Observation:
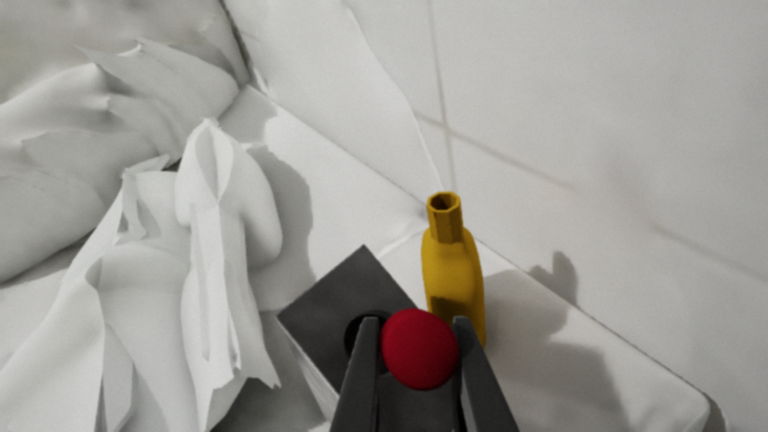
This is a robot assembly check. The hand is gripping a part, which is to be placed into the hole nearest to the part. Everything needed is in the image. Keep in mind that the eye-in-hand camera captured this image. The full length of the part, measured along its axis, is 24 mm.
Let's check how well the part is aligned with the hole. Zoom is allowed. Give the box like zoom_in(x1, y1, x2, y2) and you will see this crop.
zoom_in(300, 270, 450, 420)
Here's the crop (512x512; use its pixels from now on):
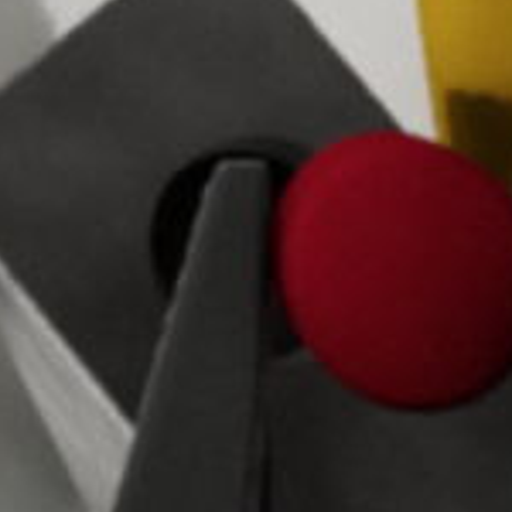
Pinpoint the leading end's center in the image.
(392, 258)
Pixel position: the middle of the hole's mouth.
(261, 251)
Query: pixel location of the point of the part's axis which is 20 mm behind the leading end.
(435, 278)
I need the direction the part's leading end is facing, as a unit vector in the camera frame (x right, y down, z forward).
[-0.07, 0.19, 0.98]
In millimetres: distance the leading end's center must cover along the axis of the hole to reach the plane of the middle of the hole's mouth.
Hard to tell from nearly end-on: probably 24 to 41 mm. A side view would help.
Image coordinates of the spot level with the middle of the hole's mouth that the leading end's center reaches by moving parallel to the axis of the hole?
(322, 271)
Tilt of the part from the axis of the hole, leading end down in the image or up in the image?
up
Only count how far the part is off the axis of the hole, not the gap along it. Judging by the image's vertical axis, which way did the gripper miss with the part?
Down
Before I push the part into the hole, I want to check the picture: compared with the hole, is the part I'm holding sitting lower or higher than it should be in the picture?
lower
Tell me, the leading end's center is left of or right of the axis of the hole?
right
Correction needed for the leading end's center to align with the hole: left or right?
left
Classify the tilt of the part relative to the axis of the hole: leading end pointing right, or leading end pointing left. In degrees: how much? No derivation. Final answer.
right, 4.8 degrees
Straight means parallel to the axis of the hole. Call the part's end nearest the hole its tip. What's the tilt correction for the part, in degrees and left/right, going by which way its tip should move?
4.8° left
